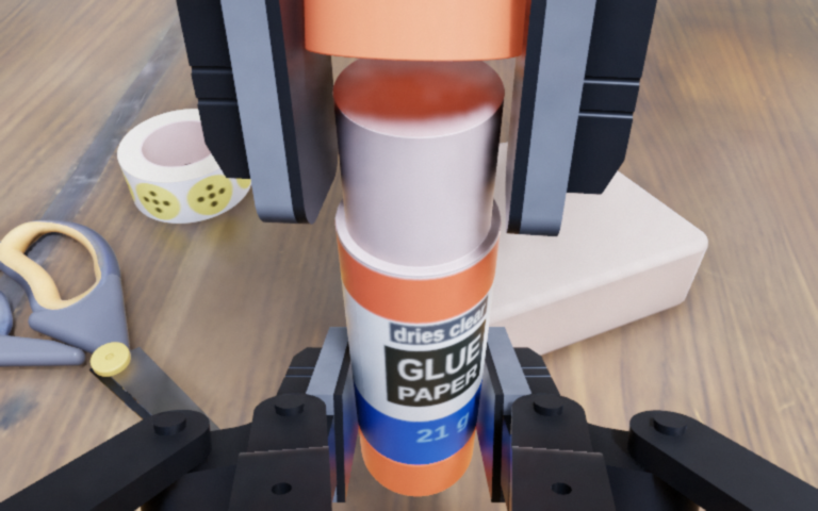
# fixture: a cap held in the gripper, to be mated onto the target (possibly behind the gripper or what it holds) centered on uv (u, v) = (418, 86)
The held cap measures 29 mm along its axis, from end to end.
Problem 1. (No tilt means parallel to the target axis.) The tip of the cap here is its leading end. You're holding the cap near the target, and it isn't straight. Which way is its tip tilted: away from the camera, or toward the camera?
toward
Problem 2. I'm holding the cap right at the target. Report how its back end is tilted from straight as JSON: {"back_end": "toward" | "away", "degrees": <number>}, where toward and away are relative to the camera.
{"back_end": "away", "degrees": 24}
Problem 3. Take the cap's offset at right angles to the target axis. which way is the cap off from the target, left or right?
left
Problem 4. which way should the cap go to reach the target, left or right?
right
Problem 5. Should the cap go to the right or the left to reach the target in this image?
The right
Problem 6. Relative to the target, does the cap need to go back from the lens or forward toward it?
Back from the lens, 4 mm.
